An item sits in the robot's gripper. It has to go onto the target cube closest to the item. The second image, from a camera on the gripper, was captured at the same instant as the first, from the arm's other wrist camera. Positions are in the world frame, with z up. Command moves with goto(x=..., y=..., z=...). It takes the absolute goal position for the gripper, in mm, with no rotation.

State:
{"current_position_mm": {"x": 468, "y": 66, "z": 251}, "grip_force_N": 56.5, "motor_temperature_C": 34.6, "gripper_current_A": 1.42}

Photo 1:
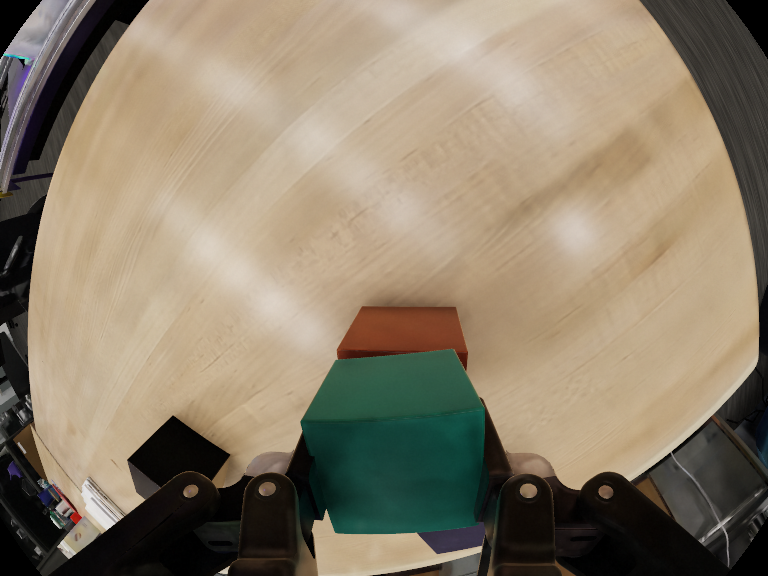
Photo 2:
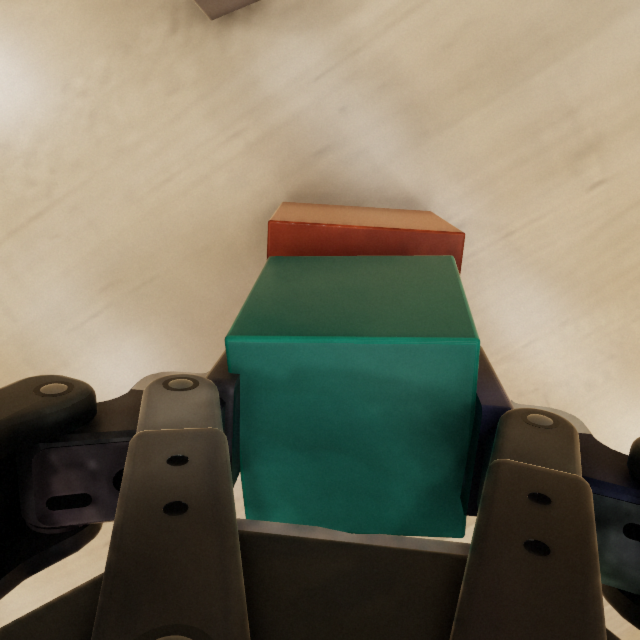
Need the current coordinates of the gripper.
{"x": 468, "y": 66, "z": 251}
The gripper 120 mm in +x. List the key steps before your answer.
Now at {"x": 468, "y": 66, "z": 251}
Move by {"x": 120, "y": 0, "z": 0}
x: 468 + 120 = 588
y: 66 + 0 = 66
z: 251 + 0 = 251
So: goto(x=588, y=66, z=251)
